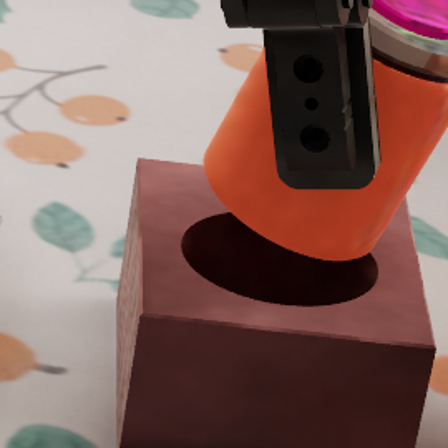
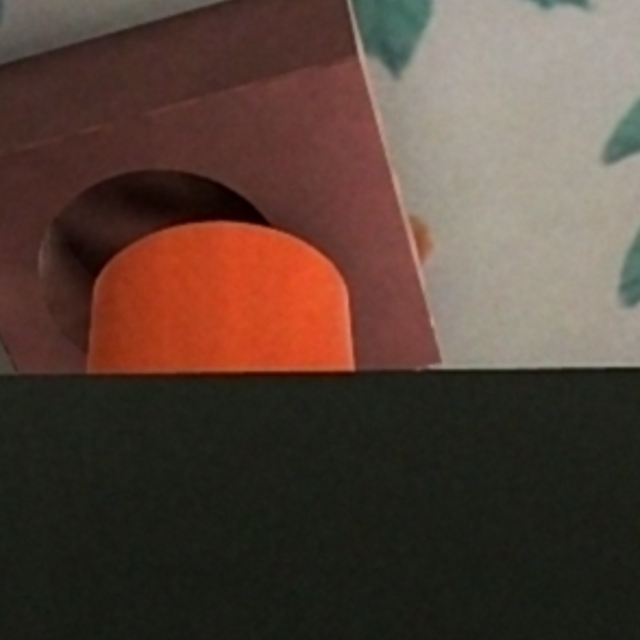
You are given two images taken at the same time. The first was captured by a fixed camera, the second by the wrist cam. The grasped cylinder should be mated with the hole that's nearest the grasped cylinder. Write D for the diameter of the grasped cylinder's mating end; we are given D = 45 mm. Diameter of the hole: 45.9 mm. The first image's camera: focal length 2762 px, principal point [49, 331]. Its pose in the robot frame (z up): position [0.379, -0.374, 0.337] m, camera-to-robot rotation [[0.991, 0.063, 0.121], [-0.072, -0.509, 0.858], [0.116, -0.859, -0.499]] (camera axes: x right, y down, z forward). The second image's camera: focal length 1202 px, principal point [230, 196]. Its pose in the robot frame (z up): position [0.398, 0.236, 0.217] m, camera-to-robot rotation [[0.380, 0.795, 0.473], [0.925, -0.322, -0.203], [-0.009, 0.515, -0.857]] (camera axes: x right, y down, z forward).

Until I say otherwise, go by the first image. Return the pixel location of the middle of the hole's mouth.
[279, 257]

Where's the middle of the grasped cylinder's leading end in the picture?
[287, 201]

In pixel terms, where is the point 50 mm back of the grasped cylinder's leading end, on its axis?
[389, 29]

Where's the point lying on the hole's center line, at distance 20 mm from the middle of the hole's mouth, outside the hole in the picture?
[293, 180]

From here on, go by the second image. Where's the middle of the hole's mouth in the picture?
[163, 280]

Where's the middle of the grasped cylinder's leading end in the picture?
[221, 301]

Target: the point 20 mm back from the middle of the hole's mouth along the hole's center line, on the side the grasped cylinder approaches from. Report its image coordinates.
[157, 350]

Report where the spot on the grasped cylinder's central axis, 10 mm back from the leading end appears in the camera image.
[221, 349]

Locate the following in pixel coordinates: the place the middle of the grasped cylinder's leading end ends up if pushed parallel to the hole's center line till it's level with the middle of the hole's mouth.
[221, 270]

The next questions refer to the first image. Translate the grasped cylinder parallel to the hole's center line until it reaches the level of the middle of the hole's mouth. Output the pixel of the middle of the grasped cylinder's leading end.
[281, 236]

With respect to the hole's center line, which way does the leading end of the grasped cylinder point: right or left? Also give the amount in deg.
left, 18 degrees

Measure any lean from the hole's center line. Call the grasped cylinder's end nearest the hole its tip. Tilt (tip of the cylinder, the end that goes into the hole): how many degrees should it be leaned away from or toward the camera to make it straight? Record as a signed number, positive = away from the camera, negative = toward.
-2°

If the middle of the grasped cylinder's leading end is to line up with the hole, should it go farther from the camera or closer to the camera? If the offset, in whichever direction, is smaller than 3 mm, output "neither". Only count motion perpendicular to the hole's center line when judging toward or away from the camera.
closer
